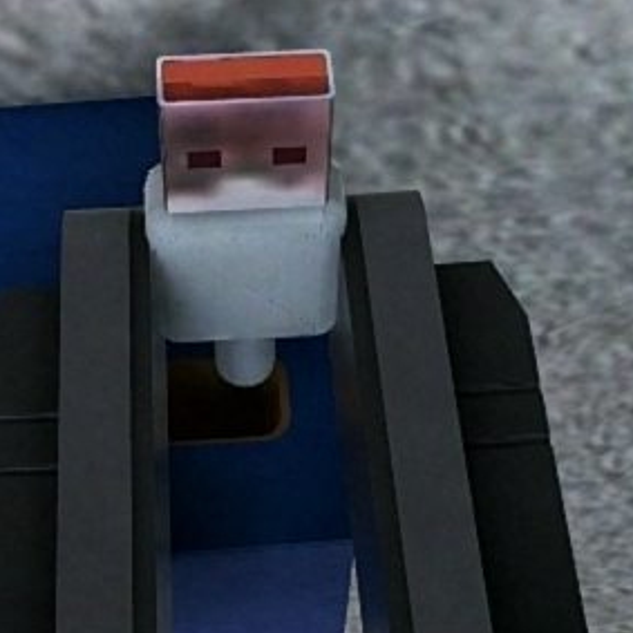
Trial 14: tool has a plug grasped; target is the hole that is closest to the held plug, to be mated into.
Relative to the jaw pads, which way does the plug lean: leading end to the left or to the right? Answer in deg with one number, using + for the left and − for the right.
1
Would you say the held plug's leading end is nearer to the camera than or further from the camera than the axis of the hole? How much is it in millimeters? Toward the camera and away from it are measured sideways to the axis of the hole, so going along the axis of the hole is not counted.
nearer, 0.3 mm
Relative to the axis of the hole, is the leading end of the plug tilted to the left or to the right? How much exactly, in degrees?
left, 1°
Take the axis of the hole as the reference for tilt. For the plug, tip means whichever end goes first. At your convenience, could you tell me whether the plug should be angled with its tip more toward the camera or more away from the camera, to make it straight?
Away
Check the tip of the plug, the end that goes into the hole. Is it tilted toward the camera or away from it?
Toward the camera
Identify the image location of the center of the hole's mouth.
(192, 400)
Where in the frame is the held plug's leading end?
(244, 363)
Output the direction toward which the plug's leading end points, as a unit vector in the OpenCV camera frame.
[0.02, 0.62, 0.78]
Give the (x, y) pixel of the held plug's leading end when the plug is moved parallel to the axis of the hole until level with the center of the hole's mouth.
(246, 400)
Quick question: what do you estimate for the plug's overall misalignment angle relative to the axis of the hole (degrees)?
5°
